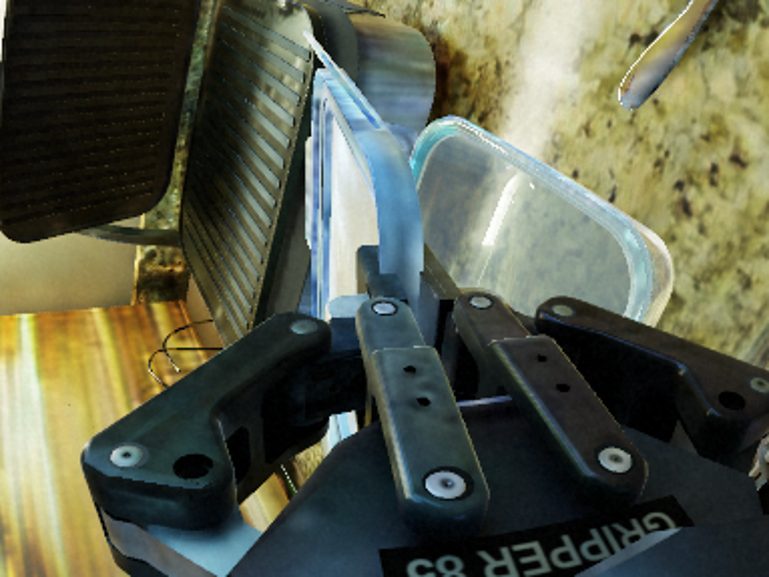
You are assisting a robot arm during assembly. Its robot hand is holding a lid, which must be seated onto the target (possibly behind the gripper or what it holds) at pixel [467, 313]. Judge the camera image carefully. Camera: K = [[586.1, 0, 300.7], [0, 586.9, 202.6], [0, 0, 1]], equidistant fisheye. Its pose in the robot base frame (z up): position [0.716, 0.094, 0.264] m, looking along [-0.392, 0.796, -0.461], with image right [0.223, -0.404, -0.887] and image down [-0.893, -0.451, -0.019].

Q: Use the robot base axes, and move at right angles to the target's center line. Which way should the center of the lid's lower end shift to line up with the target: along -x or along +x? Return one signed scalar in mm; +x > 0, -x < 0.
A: -12

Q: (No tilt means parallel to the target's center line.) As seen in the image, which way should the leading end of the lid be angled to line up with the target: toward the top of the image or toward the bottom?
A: top

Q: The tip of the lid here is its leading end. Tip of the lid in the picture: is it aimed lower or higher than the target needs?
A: lower

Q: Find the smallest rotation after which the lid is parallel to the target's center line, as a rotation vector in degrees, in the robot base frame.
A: [19, 13, 0]

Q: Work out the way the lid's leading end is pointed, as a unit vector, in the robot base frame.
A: [0.22, -0.33, -0.92]

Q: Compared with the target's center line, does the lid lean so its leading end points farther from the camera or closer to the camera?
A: closer

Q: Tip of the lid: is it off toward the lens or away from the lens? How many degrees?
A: Toward the lens, 23°

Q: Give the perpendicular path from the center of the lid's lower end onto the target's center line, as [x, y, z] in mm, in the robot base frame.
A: [-11.9, -7.8, 0.0]
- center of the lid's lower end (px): (357, 293)
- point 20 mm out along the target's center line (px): (436, 317)
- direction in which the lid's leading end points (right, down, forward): [1.00, -0.03, 0.07]
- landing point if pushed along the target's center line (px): (466, 284)
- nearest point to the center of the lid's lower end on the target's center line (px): (359, 326)
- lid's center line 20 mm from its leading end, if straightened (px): (317, 296)
